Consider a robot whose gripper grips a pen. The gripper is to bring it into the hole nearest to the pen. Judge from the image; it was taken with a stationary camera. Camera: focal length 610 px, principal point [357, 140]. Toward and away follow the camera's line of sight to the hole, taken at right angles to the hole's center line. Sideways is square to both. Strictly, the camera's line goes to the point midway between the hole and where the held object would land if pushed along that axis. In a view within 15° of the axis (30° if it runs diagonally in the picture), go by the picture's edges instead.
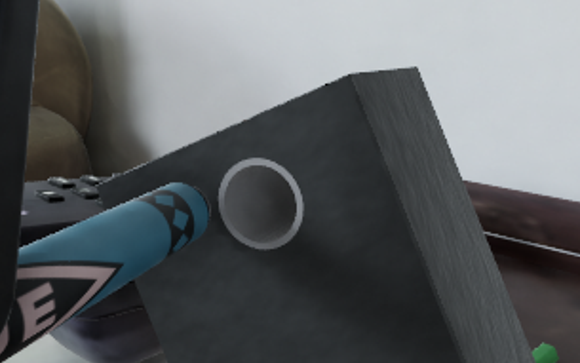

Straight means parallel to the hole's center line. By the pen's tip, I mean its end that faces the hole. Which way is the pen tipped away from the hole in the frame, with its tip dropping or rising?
rising
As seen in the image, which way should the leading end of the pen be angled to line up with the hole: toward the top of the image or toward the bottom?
bottom
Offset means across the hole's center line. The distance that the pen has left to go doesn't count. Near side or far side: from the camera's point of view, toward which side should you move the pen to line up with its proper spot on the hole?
Near side
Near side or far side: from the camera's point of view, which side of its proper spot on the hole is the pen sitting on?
Far side
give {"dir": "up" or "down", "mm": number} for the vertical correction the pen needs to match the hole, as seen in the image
{"dir": "down", "mm": 3.6}
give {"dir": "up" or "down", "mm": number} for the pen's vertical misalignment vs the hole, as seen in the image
{"dir": "up", "mm": 3.6}
